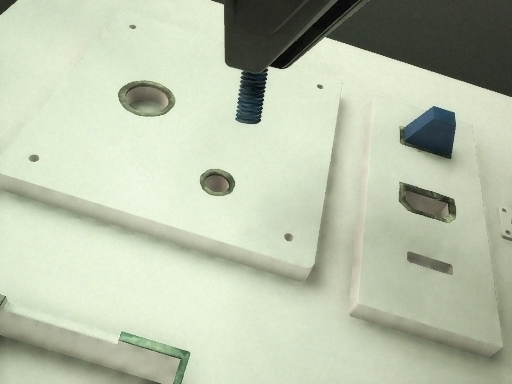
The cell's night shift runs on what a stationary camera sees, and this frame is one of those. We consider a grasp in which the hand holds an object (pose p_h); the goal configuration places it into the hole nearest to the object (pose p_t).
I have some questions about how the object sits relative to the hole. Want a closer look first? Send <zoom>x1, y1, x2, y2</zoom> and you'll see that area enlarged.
<zoom>130, 50, 360, 280</zoom>
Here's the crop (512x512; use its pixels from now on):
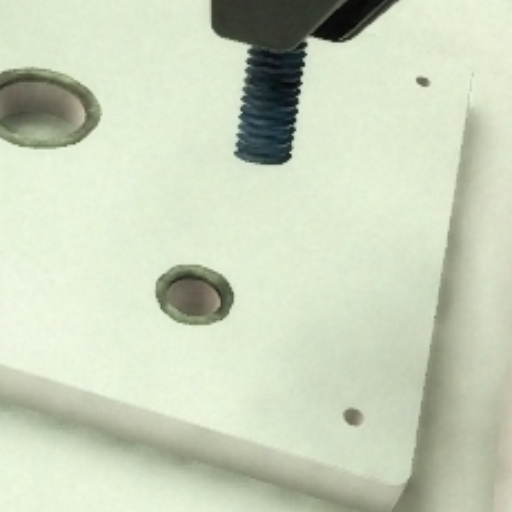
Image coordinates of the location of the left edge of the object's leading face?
(233,152)
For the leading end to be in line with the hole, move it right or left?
left
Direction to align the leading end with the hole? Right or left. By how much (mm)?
left, 4.6 mm
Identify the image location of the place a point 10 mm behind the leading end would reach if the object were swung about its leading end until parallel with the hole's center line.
(278,101)
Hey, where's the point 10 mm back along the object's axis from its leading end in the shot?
(272,86)
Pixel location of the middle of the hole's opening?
(194,295)
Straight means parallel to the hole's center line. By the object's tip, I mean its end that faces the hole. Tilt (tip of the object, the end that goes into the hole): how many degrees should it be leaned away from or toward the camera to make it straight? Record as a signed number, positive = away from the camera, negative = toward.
24°
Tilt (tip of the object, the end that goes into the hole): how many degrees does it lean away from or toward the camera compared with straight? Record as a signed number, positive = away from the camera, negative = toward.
-24°
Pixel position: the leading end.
(262,156)
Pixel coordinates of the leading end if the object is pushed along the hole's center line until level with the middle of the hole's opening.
(220,305)
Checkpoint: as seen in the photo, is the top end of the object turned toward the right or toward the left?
left
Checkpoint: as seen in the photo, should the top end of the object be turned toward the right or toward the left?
right
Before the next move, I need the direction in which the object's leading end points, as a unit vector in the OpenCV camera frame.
[-0.14, 0.90, 0.41]
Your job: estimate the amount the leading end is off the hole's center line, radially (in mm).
4.6 mm
